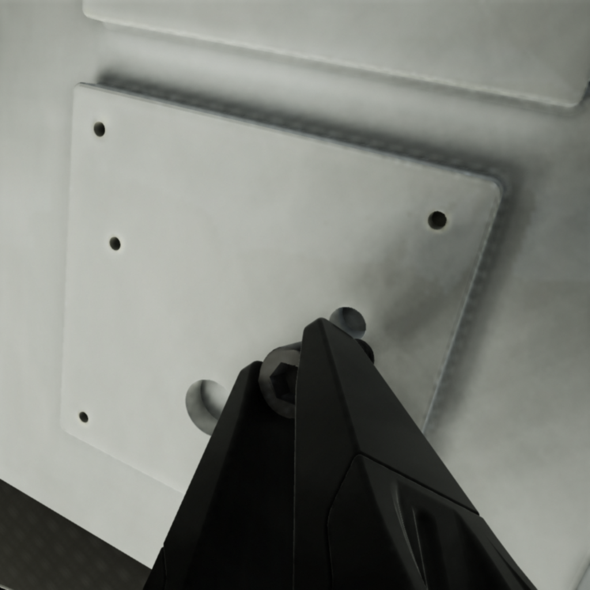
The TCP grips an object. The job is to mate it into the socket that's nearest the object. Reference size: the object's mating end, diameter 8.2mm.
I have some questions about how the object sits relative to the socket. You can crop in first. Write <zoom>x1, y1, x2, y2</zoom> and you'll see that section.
<zoom>280, 270, 420, 410</zoom>
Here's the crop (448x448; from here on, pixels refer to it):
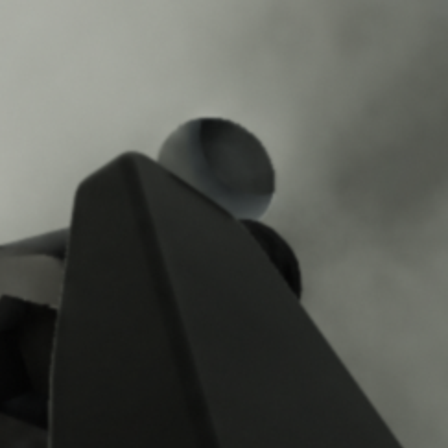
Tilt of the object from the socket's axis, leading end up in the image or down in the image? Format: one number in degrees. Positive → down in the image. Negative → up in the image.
10
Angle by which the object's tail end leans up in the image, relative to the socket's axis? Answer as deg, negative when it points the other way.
10
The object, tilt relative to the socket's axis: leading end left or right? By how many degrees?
Right, 9°
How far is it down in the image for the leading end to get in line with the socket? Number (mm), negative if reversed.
-4.2
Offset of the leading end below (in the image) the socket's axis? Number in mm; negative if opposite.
4.2
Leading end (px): (247, 277)
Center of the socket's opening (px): (214, 177)
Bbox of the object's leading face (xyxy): [194, 218, 302, 336]
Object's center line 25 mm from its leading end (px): (53, 350)
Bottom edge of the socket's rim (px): (213, 234)
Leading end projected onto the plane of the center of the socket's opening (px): (278, 241)
